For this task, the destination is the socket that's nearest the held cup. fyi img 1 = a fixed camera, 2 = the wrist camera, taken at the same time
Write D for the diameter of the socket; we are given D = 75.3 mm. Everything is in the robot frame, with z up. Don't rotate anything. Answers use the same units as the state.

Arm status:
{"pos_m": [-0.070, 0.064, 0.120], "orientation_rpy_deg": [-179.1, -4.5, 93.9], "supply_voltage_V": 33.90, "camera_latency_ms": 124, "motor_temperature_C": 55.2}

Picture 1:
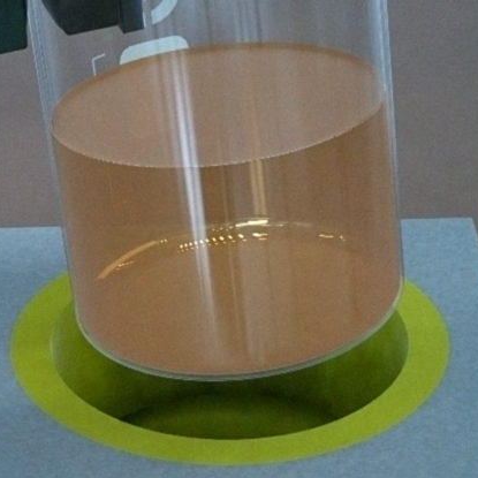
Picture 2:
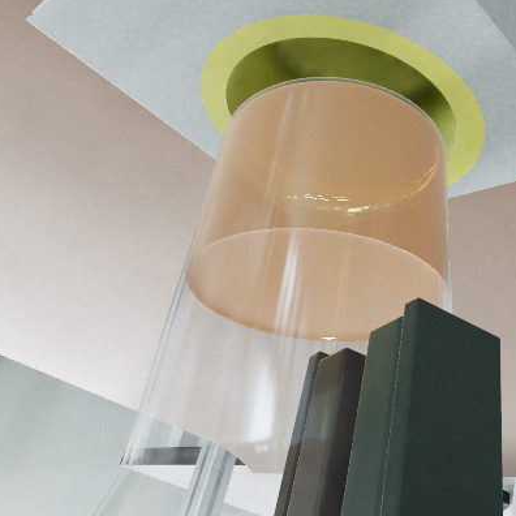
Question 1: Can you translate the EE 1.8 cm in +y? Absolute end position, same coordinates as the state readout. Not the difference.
[-0.070, 0.082, 0.120]
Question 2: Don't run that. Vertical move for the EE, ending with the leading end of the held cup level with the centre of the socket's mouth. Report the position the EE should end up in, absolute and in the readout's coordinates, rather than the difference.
[-0.070, 0.064, 0.115]
